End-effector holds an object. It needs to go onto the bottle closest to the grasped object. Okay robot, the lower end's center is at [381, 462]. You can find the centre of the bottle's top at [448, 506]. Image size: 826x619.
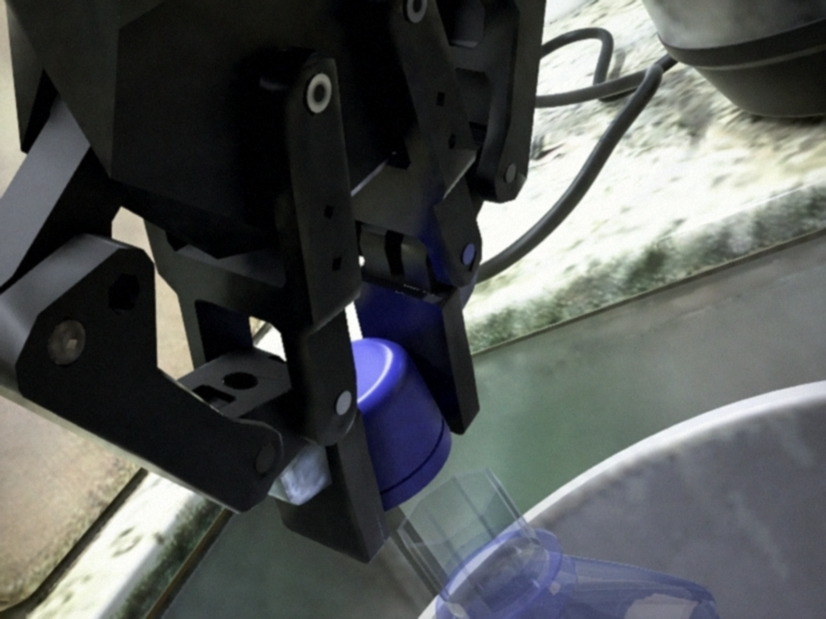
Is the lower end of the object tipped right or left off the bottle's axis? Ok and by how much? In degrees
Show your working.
Lower end at [381, 462]
10 mm back along its center line: [361, 427]
If it were straight, that would be at [355, 425]
The difference has a component of 4.2 px right
At about 4.94 px/mm, that's 4.2 / 4.94 = 0.9 mm
Its top leans asin(0.9 / 10) = 5° that way, so its lower end points left
Final answer: Left, 5 degrees
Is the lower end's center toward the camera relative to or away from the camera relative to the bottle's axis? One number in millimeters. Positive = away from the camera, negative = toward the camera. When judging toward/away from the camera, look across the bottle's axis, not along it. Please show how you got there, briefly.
Lower end at [381, 462], bottle at [448, 506]
Gap along the axis ≈ 19.7 mm
Pushed straight on, it lands at [430, 533]
Its miss has a component of 11.4 px toward the camera
Scale that way ≈ 2.12 px/mm
Offset = 11.4 / 2.12 = 5.4 mm
Final answer: -5.4
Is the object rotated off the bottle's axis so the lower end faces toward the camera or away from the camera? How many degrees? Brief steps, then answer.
If it were straight, the object would be seen about 67° from end-on
It's seen about 56° from end-on
Its top leans 67 - 56 = 11° toward the camera, so its lower end points away from the camera
Final answer: Away, 11 degrees
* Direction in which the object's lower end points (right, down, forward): [0.39, 0.79, 0.47]
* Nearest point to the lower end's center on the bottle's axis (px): [400, 437]
